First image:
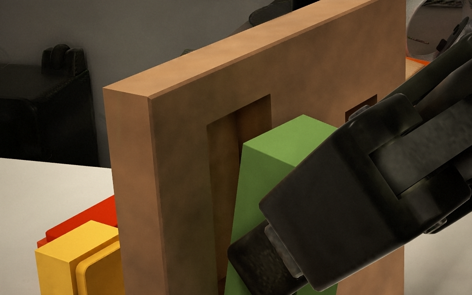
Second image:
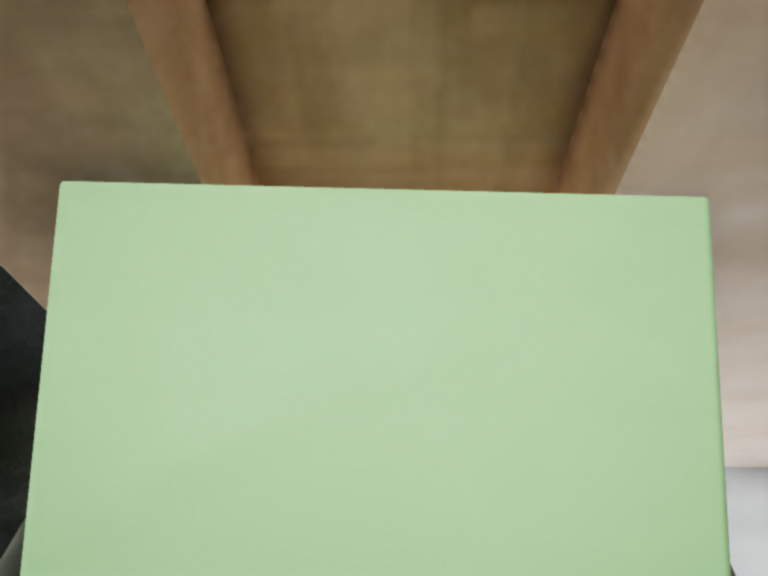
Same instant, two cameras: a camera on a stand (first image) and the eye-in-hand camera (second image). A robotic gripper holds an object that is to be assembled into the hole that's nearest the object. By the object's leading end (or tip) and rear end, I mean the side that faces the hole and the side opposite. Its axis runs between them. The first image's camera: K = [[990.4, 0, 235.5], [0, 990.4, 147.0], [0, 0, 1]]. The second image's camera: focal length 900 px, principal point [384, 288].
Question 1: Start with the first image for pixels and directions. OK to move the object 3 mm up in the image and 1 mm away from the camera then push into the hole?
No. Swing the object's rear end 9.2 degrees up in the image and 4.8 degrees towards the camera, pivoting on its leading end. Then make that move, and slide it straight in.
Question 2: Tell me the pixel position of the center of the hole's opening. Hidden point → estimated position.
[245, 204]
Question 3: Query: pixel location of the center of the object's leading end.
[261, 219]
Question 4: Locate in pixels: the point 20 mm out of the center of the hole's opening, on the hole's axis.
[297, 218]
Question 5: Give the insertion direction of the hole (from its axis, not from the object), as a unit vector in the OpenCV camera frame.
[-0.80, -0.18, 0.57]
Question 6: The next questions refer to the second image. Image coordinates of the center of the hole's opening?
[408, 211]
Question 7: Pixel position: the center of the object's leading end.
[379, 310]
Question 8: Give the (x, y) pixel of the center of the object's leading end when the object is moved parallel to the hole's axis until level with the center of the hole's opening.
[380, 223]
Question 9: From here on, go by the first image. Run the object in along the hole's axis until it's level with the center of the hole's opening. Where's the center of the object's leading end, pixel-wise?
[241, 213]
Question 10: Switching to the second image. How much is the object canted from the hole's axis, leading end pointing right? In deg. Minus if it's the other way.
0.5
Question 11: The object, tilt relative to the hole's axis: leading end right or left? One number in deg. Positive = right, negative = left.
0.5
